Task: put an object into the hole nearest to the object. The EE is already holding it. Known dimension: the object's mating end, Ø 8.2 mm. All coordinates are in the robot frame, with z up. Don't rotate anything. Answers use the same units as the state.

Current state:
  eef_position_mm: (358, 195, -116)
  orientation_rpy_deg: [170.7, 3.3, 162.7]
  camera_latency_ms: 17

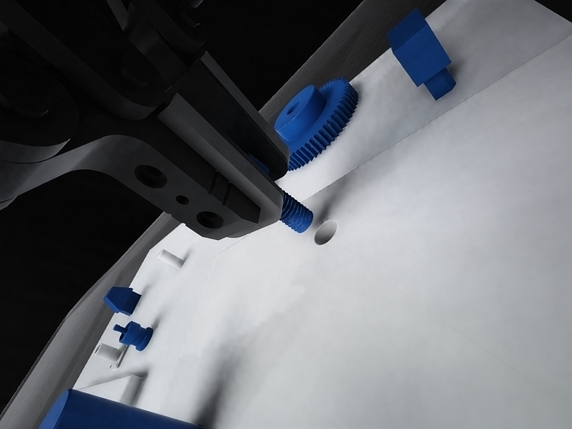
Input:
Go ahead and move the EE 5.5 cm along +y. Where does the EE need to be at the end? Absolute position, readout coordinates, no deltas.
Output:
(358, 250, -116)
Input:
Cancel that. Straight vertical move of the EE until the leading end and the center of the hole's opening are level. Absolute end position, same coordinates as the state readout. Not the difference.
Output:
(358, 195, -121)
